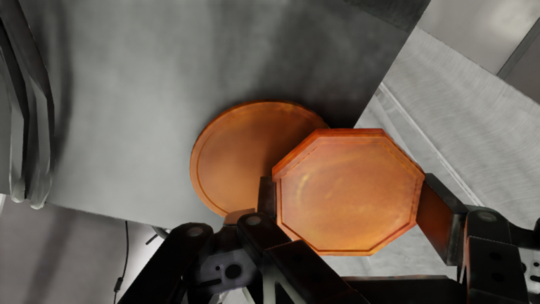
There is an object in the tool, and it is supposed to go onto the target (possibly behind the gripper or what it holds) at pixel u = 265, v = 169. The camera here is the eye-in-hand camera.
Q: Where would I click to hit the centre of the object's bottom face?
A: (344, 192)
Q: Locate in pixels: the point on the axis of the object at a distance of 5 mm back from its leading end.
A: (346, 198)
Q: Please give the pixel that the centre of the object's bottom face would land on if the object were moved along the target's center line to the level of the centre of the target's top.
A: (338, 179)
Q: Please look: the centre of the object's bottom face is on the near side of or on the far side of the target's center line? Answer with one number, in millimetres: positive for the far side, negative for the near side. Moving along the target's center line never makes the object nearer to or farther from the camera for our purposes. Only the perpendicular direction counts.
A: 18
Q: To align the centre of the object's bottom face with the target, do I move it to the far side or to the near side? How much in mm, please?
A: 18 mm to the near side
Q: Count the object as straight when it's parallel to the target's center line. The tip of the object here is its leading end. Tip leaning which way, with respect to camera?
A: Away from the camera.
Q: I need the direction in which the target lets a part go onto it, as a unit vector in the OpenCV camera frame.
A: [-0.12, -0.54, 0.83]
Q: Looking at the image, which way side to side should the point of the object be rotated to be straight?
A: Left
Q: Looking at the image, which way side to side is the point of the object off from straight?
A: Right
